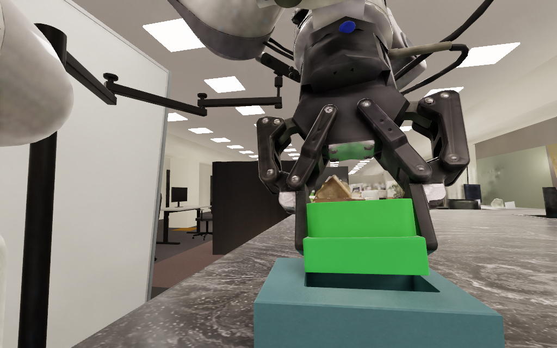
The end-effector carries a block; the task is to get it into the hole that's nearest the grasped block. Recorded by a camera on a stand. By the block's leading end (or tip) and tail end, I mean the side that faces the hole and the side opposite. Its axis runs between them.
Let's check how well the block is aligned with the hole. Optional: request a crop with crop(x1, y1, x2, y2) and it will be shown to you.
crop(200, 58, 490, 348)
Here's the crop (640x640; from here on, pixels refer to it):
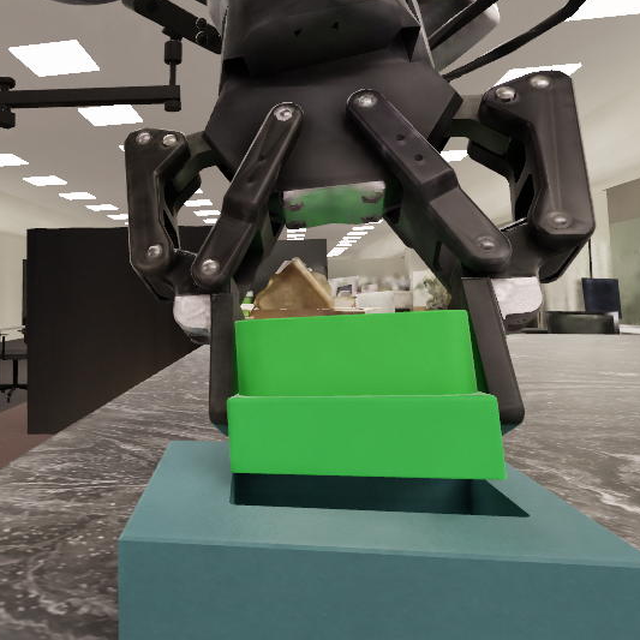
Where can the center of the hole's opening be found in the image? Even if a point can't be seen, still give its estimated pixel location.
(359, 483)
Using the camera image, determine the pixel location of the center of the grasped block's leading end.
(356, 462)
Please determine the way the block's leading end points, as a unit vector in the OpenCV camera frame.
[0.04, 0.98, -0.17]
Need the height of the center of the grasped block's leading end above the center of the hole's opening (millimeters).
5 mm
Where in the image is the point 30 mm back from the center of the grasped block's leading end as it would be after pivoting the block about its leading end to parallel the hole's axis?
(352, 349)
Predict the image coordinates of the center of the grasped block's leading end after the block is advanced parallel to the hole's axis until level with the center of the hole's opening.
(357, 481)
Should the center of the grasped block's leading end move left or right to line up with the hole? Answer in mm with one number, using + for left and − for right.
-1
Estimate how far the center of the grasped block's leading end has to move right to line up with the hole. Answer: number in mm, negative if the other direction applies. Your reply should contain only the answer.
1
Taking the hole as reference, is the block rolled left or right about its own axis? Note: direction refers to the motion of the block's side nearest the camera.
left
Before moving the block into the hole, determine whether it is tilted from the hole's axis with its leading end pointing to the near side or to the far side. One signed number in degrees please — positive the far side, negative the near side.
-5
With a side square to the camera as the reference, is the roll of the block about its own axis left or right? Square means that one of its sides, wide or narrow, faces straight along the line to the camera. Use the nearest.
right
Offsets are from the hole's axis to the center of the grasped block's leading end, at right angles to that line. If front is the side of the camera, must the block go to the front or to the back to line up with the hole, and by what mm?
To the front, 2 mm.
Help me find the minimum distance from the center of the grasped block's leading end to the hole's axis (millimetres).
2 mm
